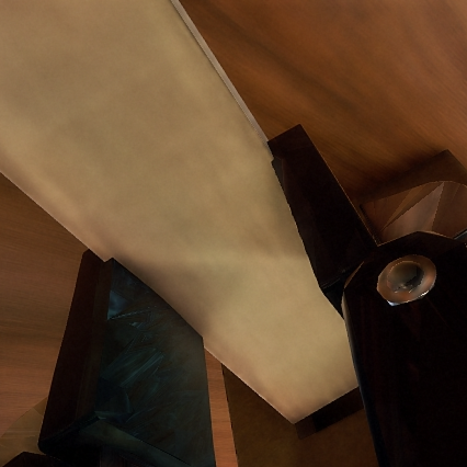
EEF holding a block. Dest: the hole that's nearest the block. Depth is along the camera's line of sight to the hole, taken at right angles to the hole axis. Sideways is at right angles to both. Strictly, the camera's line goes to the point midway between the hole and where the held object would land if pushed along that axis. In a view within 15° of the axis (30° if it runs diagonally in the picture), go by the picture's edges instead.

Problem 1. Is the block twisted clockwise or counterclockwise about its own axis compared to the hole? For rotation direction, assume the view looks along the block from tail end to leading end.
counterclockwise

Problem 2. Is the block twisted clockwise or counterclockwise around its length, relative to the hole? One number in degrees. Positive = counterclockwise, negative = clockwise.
2.6

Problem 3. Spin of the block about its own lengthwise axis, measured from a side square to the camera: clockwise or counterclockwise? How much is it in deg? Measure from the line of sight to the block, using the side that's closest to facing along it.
15.5° clockwise

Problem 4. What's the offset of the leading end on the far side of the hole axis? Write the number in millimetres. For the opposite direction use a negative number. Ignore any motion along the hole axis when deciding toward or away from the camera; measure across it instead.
1.9

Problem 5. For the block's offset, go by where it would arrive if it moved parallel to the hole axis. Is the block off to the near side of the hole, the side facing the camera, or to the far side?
far

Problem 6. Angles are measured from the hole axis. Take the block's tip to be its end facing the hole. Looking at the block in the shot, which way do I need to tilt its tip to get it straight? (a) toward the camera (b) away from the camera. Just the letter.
b

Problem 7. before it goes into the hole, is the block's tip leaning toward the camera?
yes

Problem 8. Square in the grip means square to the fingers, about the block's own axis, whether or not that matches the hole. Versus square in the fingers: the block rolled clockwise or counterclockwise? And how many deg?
0.8° counterclockwise
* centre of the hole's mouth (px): x=349, y=376
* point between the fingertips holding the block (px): x=225, y=227
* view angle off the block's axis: 40.7°
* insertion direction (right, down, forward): [0.35, 0.57, 0.74]
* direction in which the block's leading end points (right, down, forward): [0.43, 0.65, 0.63]
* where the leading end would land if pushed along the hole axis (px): x=343, y=372
